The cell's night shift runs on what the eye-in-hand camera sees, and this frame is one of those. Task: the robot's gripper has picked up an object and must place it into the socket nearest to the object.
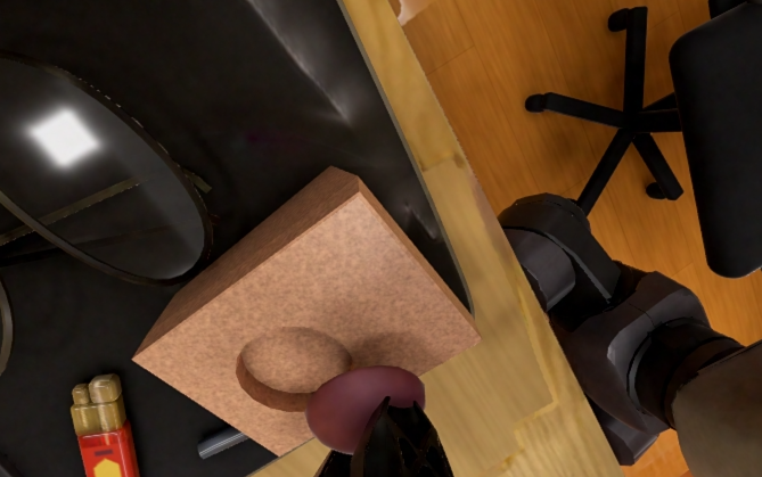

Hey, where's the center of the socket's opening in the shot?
(295,372)
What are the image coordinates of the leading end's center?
(365,396)
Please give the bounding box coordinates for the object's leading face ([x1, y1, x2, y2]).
[306, 363, 420, 425]
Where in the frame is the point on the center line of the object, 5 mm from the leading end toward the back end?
(367,411)
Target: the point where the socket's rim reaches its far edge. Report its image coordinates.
(296,412)
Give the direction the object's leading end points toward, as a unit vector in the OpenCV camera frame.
[-0.20, -0.65, 0.73]
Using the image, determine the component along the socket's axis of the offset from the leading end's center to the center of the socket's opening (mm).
20.0 mm
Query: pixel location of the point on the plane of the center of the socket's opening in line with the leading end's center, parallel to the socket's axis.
(362,353)
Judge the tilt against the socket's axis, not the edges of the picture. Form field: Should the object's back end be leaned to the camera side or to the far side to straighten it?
The back end should be leaned 12° to the camera side.
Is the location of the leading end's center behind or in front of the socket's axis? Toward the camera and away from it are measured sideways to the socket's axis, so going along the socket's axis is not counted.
in front
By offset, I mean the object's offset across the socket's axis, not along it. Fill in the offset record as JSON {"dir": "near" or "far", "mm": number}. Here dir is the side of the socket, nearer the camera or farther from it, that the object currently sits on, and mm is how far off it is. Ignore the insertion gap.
{"dir": "near", "mm": 10.2}
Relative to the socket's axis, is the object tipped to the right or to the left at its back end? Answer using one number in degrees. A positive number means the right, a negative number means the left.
9
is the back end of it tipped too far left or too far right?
right
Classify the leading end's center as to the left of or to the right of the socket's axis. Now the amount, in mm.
right, 24.7 mm
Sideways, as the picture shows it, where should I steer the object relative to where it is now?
Further left
